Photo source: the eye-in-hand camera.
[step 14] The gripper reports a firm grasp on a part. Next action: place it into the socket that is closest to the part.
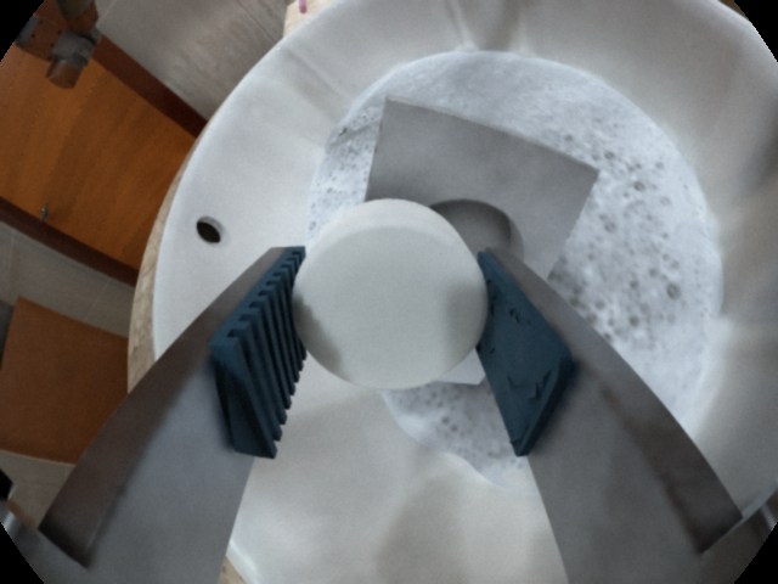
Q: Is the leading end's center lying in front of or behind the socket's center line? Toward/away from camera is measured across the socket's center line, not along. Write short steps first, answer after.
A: Leading end at (390,278), socket at (457,265)
Gap along the axis ≈ 10.7 mm
Pushed straight in, it lands at (390,256)
Its miss has a component of 20.2 px toward the viewer
Scale that way ≈ 2.93 px/mm
Offset = 20.2 / 2.93 = 6.9 mm
So: in front

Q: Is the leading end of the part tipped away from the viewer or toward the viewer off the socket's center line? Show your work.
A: If it were straight, the part would be seen about 35° from end-on
It's seen about 23° from end-on
Its rear end leans 35 - 23 = 12° toward the viewer, so its leading end points away from the viewer
So: away

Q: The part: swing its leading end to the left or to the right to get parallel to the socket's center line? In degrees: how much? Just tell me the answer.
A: right, 3°

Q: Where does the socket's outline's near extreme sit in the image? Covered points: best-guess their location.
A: (450,199)

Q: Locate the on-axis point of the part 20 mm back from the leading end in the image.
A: (390,317)

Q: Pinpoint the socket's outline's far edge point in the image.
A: (461,317)

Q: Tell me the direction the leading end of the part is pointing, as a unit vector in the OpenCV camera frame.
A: [0.00, -0.43, 0.90]

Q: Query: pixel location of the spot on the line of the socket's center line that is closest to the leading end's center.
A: (464,287)

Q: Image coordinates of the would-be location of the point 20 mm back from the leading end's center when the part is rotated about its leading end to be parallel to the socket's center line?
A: (390,334)
